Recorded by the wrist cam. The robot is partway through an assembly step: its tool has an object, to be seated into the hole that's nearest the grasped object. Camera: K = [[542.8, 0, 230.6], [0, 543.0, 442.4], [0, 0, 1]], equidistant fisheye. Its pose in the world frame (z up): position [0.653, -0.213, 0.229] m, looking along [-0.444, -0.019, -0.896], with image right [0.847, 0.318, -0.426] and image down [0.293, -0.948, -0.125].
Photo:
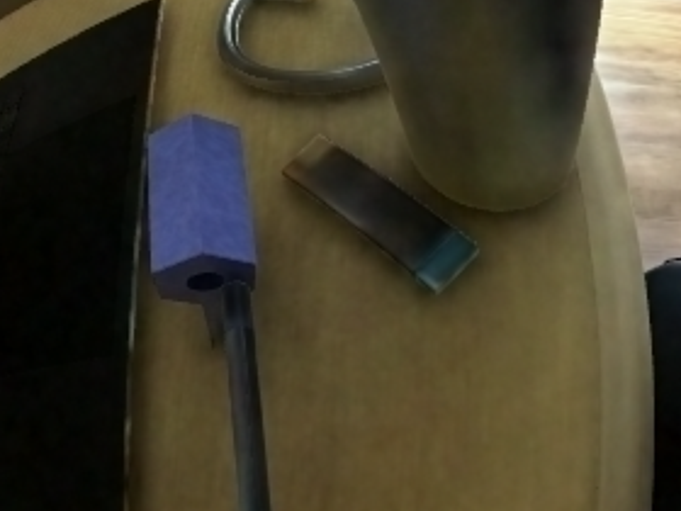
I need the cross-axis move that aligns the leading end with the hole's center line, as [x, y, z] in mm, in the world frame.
[-6.4, -3.1, 5.6]
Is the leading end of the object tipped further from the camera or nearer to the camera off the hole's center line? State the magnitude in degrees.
0°
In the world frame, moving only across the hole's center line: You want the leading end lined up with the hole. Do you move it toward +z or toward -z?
+z
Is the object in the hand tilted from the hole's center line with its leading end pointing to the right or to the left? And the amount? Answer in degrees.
0°
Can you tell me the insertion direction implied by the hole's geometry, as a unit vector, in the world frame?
[-0.44, 0.90, 0.00]
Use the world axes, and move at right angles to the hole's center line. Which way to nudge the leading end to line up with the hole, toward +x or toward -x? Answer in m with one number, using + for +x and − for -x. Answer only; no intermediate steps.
-0.0064
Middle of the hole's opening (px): [205, 282]
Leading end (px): [235, 286]
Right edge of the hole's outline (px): [225, 280]
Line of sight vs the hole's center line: 63°
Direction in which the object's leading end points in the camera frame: [-0.08, -0.98, 0.18]
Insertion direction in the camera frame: [-0.09, -0.98, 0.18]
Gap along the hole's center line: 0.0014 m
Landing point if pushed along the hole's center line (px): [234, 282]
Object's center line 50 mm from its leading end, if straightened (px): [250, 448]
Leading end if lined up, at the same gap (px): [206, 286]
